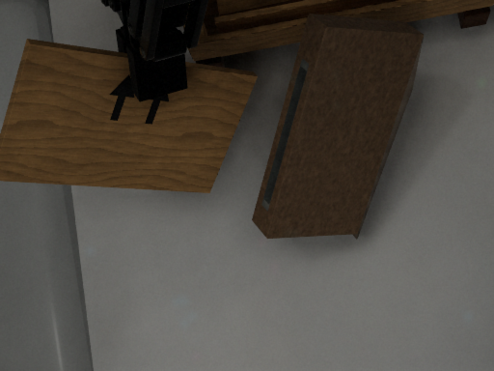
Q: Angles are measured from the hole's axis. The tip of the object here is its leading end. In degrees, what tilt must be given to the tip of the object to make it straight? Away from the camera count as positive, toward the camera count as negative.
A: -4°
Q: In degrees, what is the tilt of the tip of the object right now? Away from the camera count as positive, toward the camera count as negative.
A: +4°
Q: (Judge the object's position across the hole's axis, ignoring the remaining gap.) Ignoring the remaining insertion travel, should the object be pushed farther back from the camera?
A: No.
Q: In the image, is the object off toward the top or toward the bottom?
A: Top
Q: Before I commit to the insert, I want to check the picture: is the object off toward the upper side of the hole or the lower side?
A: It's off toward the upper side in the picture.
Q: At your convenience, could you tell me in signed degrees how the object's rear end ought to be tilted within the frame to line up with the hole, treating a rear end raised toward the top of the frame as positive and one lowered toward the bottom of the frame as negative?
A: -4°
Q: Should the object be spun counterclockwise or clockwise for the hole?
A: Counterclockwise
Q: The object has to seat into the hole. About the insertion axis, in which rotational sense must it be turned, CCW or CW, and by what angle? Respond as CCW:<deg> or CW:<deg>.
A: CCW:5
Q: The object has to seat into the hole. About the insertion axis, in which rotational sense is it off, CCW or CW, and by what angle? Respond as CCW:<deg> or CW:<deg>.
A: CW:5
